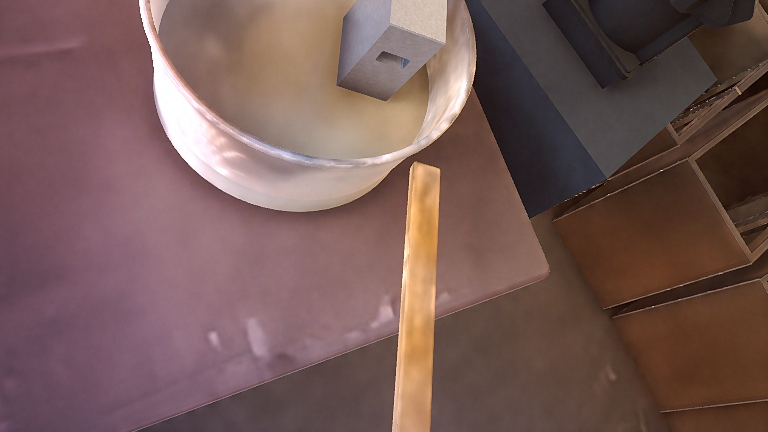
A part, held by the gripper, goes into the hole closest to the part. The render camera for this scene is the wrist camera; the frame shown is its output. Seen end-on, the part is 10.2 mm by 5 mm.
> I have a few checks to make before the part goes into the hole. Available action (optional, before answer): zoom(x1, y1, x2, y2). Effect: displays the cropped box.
zoom(230, 0, 610, 380)
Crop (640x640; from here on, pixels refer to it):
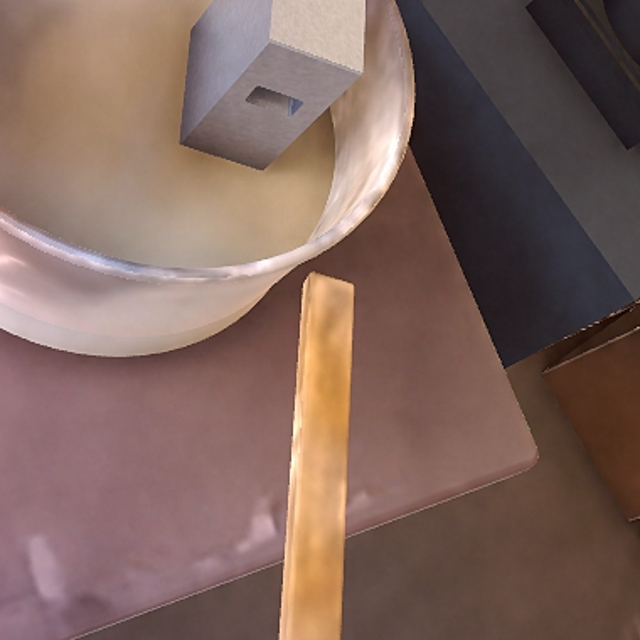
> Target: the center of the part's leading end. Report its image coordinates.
(328, 283)
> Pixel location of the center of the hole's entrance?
(274, 101)
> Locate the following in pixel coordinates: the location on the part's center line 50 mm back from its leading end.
(317, 490)
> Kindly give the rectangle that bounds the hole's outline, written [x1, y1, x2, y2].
[243, 85, 305, 117]
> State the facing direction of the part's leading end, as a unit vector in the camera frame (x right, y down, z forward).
[0.07, -0.81, 0.59]
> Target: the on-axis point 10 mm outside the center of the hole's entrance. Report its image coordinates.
(271, 138)
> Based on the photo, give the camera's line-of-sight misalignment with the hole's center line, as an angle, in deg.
56°
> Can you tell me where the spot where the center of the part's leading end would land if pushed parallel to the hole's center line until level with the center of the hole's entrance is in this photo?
(338, 80)
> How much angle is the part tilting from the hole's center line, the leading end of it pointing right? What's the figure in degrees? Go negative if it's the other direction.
1
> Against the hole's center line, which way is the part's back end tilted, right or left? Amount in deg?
left, 1°
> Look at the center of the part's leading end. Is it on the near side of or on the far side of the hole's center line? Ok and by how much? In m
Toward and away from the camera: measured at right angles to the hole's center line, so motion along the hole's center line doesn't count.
near side, 0.010 m
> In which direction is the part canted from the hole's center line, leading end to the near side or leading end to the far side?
far side
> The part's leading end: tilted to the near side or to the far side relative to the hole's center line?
far side
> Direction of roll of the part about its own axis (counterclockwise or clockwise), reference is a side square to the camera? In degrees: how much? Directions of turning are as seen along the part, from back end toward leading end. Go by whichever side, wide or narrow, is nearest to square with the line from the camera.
clockwise, 22°
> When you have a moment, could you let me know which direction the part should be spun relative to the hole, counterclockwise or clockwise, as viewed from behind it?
Clockwise
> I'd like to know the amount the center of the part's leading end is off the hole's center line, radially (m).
0.017 m
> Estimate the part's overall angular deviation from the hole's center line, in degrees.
13°
